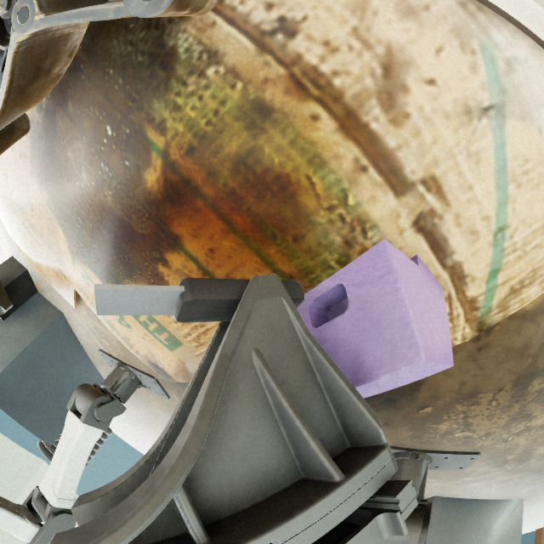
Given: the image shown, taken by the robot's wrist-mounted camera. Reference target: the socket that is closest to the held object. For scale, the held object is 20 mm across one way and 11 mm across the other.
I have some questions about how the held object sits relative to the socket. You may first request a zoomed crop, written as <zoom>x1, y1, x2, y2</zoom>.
<zoom>120, 110, 390, 380</zoom>
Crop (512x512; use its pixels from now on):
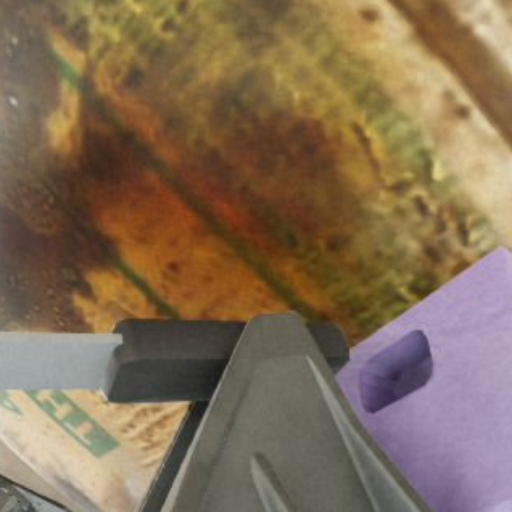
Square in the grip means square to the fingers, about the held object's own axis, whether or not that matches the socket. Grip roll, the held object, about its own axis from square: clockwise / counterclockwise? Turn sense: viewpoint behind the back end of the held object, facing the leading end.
counterclockwise
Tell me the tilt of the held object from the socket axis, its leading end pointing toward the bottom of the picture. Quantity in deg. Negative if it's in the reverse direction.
-16
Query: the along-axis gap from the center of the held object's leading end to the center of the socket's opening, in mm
12.6 mm
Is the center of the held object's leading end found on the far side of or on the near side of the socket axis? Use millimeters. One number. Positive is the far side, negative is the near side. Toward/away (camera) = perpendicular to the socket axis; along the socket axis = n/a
+9.3
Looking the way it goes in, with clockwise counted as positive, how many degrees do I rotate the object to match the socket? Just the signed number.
+4
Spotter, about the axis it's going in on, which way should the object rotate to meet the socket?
Clockwise
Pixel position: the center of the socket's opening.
(393, 372)
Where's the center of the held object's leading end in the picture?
(331, 359)
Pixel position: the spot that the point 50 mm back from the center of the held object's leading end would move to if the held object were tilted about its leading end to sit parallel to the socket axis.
(144, 293)
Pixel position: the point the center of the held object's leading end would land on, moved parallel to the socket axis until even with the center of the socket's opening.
(367, 372)
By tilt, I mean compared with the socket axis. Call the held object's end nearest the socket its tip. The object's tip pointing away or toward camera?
away
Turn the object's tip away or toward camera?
toward
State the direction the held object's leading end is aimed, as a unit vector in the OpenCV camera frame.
[0.84, 0.04, 0.55]
